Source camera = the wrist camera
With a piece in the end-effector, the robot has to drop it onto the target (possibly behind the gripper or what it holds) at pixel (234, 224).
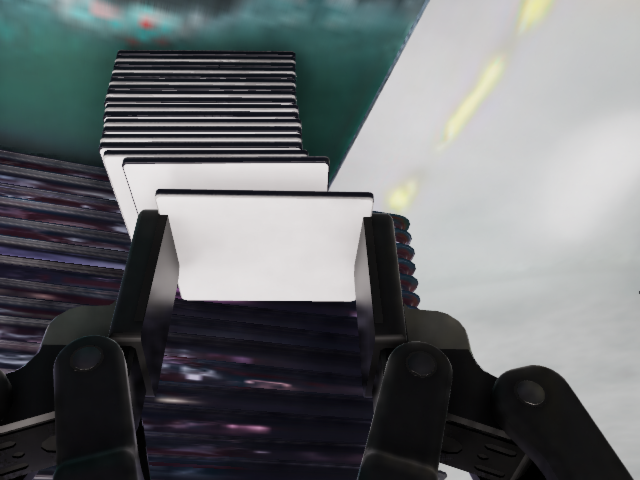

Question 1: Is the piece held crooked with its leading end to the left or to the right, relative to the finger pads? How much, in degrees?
0°

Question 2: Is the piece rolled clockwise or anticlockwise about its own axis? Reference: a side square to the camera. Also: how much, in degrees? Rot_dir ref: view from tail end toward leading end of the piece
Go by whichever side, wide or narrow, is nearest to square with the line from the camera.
Anticlockwise, 3°

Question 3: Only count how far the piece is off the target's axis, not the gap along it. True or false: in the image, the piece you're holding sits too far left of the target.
False

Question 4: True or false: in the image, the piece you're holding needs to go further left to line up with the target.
True

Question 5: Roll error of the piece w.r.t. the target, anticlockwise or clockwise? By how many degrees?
Clockwise, 1°

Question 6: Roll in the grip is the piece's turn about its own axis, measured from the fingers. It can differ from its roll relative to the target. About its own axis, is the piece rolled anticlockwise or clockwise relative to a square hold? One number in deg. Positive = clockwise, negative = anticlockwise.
-1

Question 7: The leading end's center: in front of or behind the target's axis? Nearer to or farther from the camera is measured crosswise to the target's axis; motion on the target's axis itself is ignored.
In front

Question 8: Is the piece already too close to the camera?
Yes

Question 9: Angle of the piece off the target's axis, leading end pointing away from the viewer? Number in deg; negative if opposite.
-2

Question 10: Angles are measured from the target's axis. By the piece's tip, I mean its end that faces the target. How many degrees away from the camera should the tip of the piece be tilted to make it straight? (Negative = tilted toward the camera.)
2°

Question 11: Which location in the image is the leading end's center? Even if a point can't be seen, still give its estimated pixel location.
(267, 247)

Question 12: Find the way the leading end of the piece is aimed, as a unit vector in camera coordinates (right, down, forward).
[-0.02, -0.82, 0.58]

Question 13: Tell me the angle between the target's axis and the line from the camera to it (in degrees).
52°

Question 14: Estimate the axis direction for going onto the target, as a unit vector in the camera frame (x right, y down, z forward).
[-0.03, -0.80, 0.60]

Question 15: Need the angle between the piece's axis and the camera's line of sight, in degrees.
55°

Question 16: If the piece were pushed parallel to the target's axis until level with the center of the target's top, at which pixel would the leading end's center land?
(268, 219)
